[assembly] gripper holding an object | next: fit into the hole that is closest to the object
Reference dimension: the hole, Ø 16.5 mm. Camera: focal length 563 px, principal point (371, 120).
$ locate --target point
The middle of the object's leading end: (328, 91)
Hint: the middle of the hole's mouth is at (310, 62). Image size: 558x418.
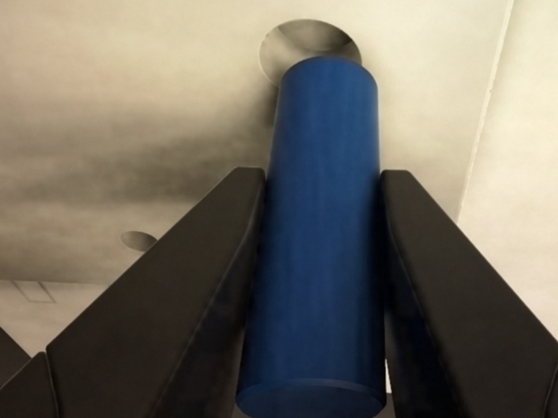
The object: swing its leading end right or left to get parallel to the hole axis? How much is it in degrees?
right, 3°
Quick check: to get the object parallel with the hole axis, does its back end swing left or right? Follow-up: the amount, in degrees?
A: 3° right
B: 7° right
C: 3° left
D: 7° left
C
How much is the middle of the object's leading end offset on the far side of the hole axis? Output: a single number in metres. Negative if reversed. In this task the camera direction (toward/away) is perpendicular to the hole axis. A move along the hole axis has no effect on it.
0.0033
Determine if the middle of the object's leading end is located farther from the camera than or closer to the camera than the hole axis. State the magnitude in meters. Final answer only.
farther, 0.0033 m
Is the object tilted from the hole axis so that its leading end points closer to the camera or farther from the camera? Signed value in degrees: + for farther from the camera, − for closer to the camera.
-2
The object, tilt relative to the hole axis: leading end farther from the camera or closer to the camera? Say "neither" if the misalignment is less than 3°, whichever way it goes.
neither
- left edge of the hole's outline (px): (258, 54)
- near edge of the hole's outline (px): (315, 20)
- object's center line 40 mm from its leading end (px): (315, 326)
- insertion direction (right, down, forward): [0.03, -0.71, 0.70]
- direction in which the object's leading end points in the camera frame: [-0.01, -0.74, 0.67]
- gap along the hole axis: 0.0027 m
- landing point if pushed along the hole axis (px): (330, 80)
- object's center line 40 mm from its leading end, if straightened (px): (300, 321)
